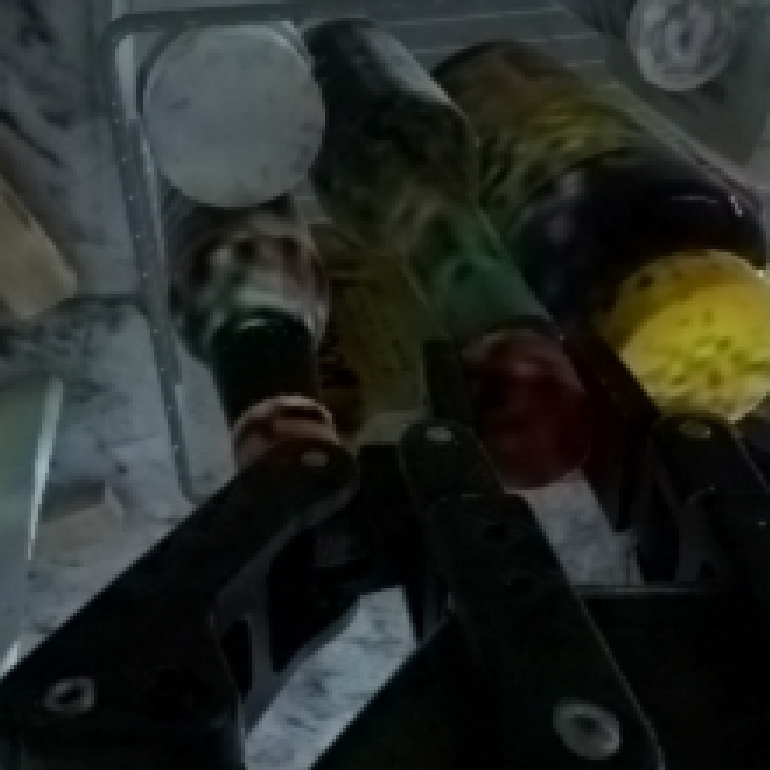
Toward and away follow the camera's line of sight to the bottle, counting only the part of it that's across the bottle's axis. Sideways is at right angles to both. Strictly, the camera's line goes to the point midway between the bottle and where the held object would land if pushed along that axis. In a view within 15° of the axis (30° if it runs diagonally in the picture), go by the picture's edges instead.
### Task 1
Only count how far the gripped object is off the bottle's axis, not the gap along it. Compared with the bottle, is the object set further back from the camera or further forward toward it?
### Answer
Further forward
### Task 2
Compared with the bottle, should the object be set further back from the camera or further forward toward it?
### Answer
Further back
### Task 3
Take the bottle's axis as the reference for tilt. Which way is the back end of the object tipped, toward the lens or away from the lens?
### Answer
Toward the lens
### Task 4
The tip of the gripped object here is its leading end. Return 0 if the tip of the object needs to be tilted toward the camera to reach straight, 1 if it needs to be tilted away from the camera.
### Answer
0
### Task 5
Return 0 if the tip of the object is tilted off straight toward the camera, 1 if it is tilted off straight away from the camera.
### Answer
1
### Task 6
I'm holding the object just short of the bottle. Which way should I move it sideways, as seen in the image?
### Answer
Right.
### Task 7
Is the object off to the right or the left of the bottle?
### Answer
It's off to the left.
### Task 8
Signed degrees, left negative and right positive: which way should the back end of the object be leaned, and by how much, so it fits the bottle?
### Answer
+6.1°
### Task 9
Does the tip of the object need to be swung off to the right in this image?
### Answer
No.
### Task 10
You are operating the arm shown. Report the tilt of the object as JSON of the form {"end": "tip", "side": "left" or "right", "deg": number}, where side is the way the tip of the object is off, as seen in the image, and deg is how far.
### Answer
{"end": "tip", "side": "right", "deg": 6.1}
